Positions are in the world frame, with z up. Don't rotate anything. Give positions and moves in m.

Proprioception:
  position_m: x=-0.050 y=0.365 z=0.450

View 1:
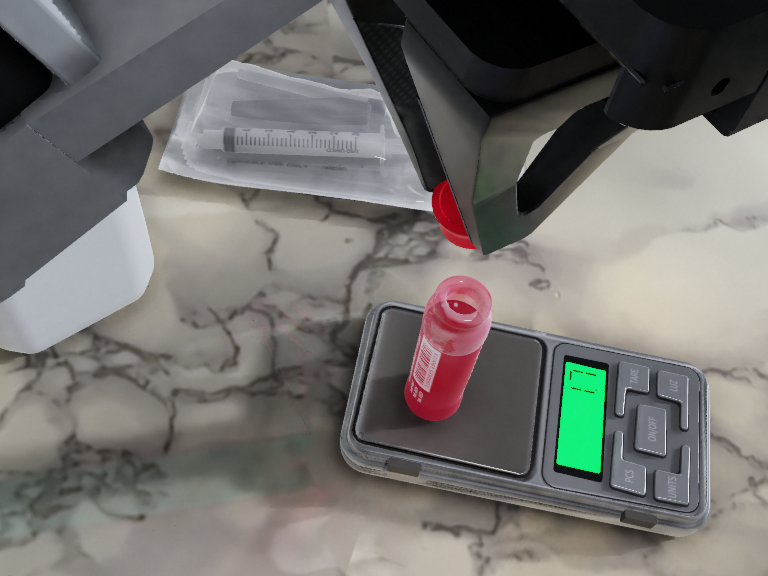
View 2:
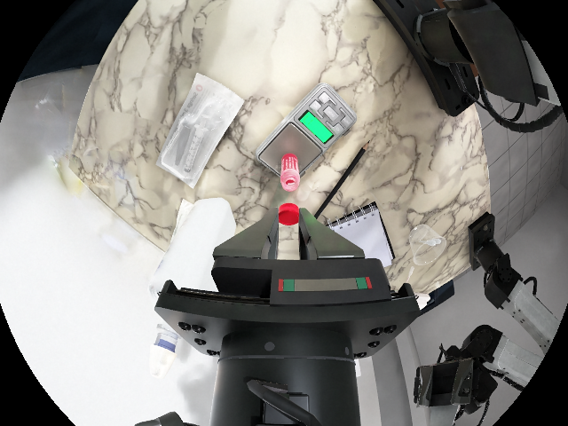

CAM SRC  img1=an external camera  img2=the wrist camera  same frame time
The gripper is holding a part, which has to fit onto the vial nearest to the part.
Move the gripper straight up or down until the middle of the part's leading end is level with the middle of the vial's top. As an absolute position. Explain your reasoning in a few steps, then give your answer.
Now at x=-0.050 y=0.365 z=0.450
Move by x=0.000 y=0.000 z=-0.035
x: -0.050 + 0.000 = -0.050
y: 0.365 + 0.000 = 0.365
z: 0.450 - 0.035 = 0.415
Answer: x=-0.050 y=0.365 z=0.415
